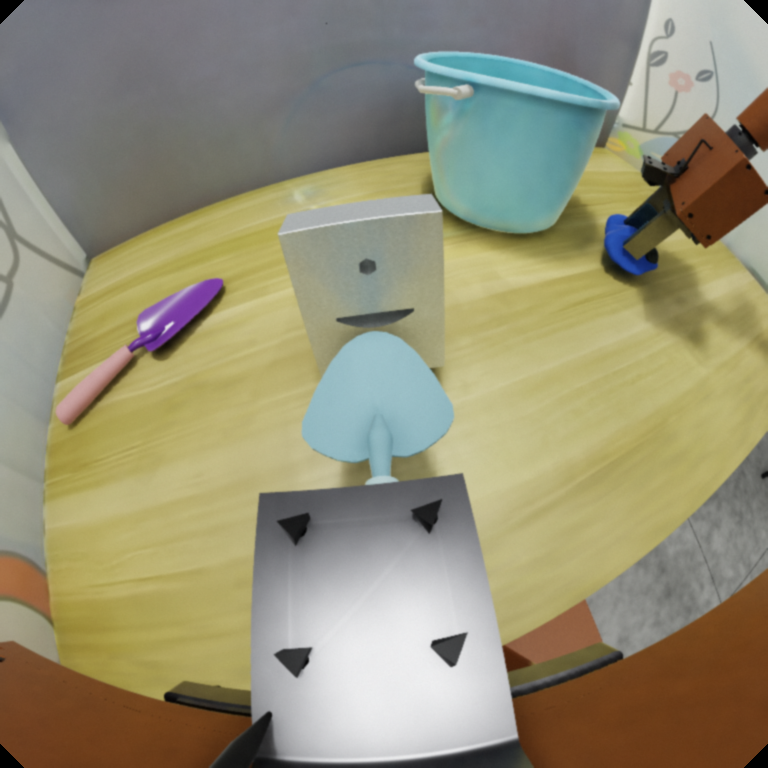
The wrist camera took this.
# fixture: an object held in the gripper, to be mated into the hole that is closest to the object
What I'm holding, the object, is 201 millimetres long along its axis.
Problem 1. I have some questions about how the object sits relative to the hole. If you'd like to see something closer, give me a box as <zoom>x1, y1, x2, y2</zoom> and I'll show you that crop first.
<zoom>230, 290, 470, 530</zoom>
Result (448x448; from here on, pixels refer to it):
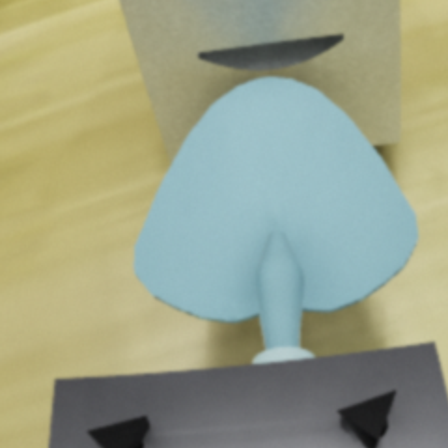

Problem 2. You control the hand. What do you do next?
Shift the object 3.1 mm right and 5.9 mm toward the camera. Then push it straight in.

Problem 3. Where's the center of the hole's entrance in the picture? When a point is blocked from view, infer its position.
[272, 56]

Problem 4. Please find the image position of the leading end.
[264, 79]

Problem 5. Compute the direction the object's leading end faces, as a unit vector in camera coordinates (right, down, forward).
[-0.07, -0.73, 0.68]

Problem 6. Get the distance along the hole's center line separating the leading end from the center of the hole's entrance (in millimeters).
4.3 mm

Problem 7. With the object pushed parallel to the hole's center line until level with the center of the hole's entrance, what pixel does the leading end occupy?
[263, 71]
